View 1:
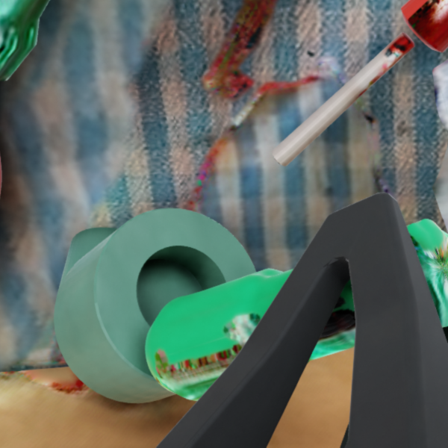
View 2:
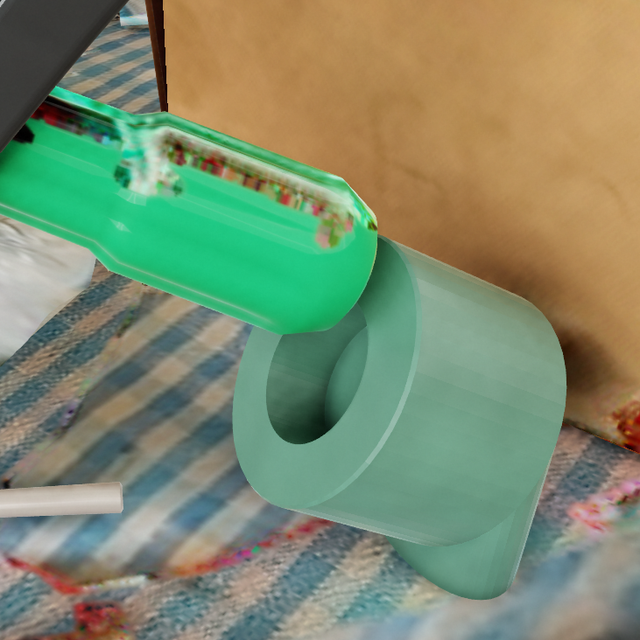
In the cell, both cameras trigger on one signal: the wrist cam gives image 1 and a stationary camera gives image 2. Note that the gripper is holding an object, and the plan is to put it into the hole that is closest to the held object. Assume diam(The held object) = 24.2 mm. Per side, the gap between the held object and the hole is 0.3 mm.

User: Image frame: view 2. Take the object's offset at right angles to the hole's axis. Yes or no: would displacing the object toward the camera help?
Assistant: No
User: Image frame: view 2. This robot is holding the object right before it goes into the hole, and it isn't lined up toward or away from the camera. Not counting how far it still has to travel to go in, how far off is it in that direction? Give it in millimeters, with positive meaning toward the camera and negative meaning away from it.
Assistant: +5.0 mm
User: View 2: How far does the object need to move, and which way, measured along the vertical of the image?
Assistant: 15.6 mm toward the bottom
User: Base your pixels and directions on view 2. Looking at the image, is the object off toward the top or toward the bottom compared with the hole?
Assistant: It's off toward the top of the image.
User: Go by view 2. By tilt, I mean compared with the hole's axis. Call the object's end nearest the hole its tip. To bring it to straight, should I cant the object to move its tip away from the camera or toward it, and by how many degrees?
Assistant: Tip away from the camera, 12°
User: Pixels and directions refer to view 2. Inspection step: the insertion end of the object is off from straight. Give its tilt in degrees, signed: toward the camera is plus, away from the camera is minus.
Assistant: 12°
